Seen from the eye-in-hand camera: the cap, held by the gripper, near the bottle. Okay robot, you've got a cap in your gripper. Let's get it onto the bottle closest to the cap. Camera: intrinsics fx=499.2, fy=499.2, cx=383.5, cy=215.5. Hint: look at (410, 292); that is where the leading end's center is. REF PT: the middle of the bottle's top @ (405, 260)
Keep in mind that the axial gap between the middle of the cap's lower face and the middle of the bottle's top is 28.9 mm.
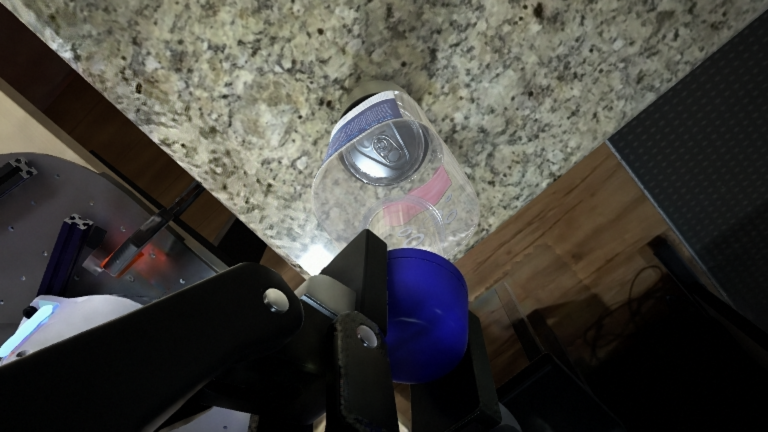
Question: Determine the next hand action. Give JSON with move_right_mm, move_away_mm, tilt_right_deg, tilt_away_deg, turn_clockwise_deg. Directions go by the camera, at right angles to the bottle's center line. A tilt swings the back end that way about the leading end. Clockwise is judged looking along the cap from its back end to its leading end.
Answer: {"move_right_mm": 0.1, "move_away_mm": 4.0, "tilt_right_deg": 10, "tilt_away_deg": -12, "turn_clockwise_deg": 0}
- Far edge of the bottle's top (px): (411, 294)
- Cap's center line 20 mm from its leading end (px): (405, 349)
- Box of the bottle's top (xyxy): [367, 224, 443, 294]
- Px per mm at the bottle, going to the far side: 2.8
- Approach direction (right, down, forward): [-0.03, -0.34, 0.94]
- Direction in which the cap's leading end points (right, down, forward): [0.11, -0.54, 0.83]
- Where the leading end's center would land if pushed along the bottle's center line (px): (403, 249)
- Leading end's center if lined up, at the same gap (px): (413, 305)
